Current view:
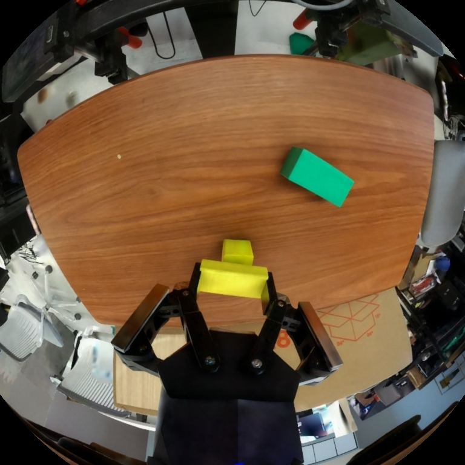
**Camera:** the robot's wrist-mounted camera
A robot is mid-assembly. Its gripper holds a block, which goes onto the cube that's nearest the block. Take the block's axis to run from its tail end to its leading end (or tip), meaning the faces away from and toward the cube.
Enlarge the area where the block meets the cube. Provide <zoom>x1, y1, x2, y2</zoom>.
<zoom>190, 230, 290, 330</zoom>
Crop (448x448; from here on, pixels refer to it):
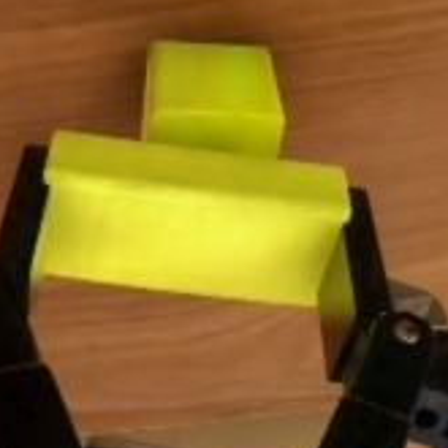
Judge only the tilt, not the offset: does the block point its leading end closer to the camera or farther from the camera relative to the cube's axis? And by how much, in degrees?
0.7 degrees closer
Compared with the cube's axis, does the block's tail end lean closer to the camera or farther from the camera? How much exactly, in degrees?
0.7 degrees farther
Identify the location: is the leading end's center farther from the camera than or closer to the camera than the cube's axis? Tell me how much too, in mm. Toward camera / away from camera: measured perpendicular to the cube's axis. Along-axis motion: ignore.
2 mm farther
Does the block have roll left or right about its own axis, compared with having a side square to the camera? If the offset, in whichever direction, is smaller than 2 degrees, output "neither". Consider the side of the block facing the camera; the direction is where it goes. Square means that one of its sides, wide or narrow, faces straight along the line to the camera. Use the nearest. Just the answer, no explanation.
Right
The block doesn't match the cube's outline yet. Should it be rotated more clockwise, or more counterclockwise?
It should be rotated more counterclockwise.
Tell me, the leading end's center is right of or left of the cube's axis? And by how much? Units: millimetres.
5 mm left
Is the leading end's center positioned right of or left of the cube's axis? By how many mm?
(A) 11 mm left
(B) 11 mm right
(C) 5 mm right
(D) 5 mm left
D
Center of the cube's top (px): (211, 168)
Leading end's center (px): (190, 199)
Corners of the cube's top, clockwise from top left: (147, 109), (287, 116), (268, 220), (140, 215)
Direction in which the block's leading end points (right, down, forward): [0.03, -0.48, 0.88]
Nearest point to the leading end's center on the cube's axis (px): (213, 189)
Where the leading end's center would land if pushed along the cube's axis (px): (189, 178)
